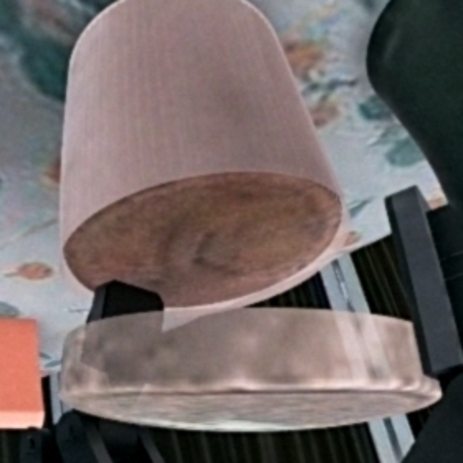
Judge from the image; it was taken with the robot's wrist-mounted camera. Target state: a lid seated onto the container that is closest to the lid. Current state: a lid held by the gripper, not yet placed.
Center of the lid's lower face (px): (250, 365)
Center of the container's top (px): (207, 254)
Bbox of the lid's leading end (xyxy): [64, 307, 434, 393]
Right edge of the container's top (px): (341, 226)
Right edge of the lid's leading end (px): (426, 355)
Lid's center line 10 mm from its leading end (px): (251, 409)
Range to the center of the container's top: 12.8 cm
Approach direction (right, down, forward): [-0.26, -0.78, 0.57]
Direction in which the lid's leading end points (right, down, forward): [-0.04, -0.81, 0.58]
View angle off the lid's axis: 78°
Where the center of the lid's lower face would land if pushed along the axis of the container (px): (220, 238)
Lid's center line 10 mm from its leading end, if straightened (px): (261, 408)

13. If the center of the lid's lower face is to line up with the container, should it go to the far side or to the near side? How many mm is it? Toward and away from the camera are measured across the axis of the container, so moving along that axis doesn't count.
8 mm to the far side

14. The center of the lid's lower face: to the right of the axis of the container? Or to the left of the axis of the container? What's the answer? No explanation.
Right

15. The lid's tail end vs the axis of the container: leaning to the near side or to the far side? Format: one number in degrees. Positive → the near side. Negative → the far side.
-1
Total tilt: 12°
